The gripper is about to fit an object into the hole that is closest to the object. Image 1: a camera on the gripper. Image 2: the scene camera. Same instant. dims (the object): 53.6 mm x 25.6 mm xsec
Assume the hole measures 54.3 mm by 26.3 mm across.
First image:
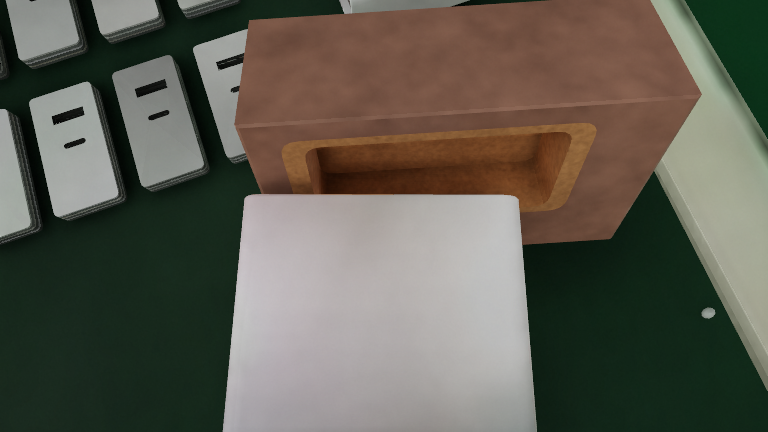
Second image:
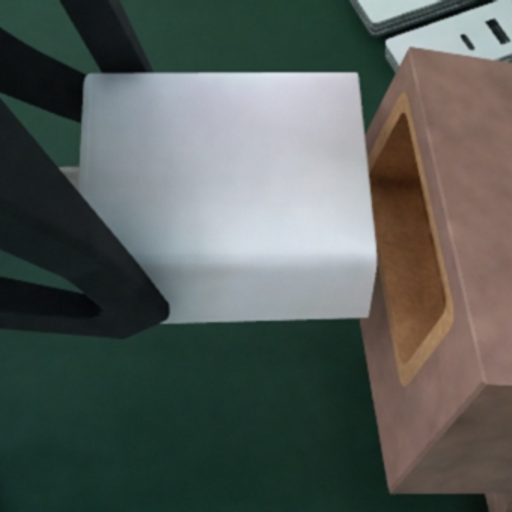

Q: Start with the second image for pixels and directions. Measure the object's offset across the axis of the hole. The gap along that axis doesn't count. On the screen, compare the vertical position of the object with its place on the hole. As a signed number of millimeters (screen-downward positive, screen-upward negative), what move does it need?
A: +8.8 mm

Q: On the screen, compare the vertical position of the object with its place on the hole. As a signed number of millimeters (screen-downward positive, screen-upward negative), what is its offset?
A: -8.8 mm

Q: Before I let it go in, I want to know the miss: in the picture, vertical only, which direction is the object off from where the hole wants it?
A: Up

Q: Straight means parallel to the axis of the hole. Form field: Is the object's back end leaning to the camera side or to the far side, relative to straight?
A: The back end leans 14.2° to the far side.

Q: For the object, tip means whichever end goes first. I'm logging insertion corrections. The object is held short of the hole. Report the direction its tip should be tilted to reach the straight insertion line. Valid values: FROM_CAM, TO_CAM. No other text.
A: FROM_CAM

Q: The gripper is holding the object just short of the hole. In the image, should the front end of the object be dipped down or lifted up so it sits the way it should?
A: down

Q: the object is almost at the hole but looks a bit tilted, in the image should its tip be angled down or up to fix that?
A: its tip should be angled down.

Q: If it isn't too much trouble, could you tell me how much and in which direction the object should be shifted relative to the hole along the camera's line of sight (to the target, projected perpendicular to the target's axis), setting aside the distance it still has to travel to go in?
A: 8.8 mm toward the camera

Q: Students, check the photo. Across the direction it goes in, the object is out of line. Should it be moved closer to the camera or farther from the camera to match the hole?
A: Closer
